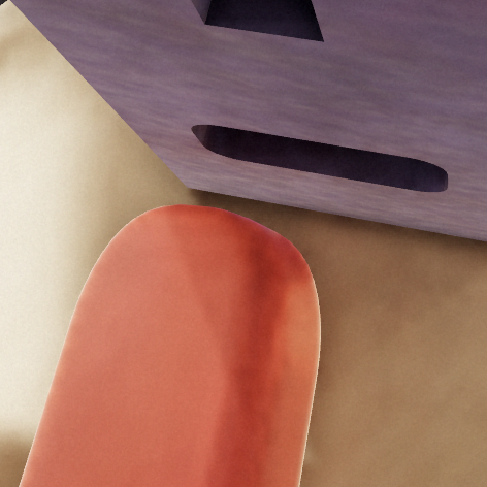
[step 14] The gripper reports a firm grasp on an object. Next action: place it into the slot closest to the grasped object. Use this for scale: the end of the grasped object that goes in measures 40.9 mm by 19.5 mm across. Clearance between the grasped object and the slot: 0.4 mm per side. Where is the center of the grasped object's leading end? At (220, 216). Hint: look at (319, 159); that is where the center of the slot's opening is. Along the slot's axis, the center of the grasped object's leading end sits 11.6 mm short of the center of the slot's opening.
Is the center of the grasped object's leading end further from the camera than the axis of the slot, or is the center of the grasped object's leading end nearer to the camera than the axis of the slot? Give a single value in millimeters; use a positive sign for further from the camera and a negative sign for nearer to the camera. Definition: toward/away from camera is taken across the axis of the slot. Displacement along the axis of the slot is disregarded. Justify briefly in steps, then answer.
Leading end at (220, 216), slot at (319, 159)
Gap along the axis ≈ 11.6 mm
Pushed straight in, it lands at (237, 147)
Its miss has a component of 6.5 px further from the camera
Scale that way ≈ 1.47 px/mm
Offset = 6.5 / 1.47 = 4.4 mm
So: 4.4
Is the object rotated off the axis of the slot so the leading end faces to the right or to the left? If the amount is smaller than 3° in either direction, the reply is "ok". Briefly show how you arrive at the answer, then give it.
Leading end at (220, 216)
30 mm back along its center line: (173, 413)
If it were straight, that would be at (173, 413)
The difference has a component of 0.2 px to the left
At about 6.67 px/mm, that's 0.2 / 6.67 = 0.0 mm
Its back end leans asin(0.0 / 30) = 0° that way
So: ok
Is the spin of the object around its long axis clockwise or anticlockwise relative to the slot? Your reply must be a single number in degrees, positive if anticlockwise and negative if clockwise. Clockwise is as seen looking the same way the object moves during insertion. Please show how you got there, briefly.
Across its leading end, its midline runs from (171, 211) to (273, 221)
Matched to the slot, that would run from (160, 205) to (282, 227)
So it's rolled about 23° anticlockwise
So: 23
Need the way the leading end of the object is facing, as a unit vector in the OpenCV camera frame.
[0.20, -0.89, 0.40]
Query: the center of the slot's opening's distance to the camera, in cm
17.1 cm
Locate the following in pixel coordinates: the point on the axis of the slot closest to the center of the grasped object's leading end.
(304, 230)
